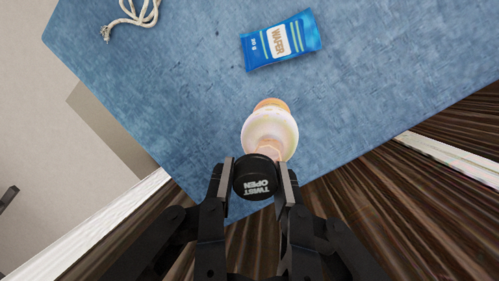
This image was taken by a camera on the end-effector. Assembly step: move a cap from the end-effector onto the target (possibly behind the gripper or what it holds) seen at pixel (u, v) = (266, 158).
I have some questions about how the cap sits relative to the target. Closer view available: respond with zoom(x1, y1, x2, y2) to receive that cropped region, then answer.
zoom(220, 110, 320, 210)
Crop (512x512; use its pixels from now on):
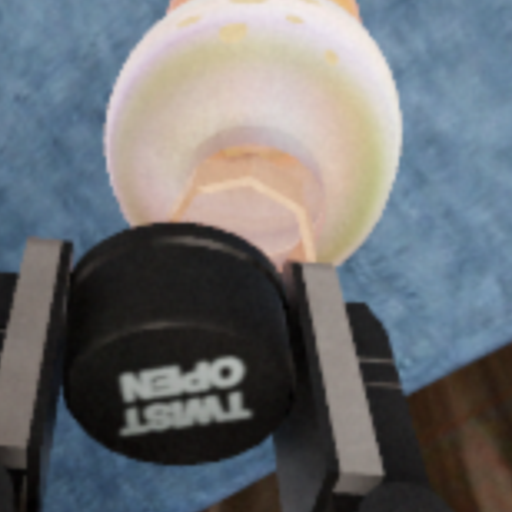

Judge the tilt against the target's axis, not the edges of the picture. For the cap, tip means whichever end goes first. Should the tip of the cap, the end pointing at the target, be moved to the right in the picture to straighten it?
Yes

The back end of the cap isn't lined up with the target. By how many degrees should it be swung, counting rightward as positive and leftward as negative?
-10.3°

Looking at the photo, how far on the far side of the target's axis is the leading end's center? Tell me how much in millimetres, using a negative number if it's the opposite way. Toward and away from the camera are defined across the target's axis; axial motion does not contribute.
-0.6

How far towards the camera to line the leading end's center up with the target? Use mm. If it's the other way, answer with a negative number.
-0.6

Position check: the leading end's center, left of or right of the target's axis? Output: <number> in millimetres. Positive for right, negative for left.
-7.9

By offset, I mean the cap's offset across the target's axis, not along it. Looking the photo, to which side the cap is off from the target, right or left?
Left

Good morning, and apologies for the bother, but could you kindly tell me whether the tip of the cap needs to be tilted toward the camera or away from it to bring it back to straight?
Away

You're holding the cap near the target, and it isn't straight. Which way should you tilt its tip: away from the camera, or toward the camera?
away

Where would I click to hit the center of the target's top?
(237, 249)

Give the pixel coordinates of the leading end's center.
(174, 305)

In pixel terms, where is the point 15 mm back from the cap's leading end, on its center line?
(175, 388)

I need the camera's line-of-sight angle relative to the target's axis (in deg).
24.7 degrees

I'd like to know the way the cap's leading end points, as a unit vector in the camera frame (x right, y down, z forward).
[0.02, -0.60, 0.80]

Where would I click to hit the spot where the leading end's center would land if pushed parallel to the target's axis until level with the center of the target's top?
(193, 237)

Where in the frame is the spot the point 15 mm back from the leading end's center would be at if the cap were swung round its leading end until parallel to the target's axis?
(160, 360)
